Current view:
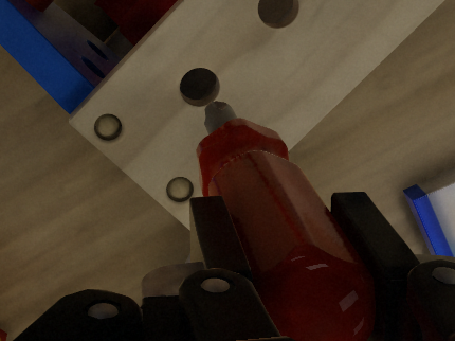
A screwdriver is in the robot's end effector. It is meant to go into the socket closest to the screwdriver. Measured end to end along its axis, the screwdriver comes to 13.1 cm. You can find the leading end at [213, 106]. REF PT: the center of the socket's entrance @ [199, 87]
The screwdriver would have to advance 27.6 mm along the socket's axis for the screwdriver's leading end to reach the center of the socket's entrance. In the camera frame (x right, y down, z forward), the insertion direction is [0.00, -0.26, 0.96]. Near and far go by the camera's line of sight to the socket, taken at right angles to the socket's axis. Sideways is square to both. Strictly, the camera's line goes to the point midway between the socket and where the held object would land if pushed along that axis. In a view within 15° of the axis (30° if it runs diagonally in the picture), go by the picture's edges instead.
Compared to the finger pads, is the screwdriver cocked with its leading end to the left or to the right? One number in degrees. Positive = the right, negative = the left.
-1
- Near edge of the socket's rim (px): [191, 69]
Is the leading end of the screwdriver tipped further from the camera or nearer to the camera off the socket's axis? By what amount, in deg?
Nearer, 1 degree
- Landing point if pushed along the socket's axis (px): [204, 86]
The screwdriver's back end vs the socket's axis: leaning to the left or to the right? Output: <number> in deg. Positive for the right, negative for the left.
0
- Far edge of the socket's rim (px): [207, 104]
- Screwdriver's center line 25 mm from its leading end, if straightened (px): [224, 128]
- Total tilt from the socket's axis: 1 degree
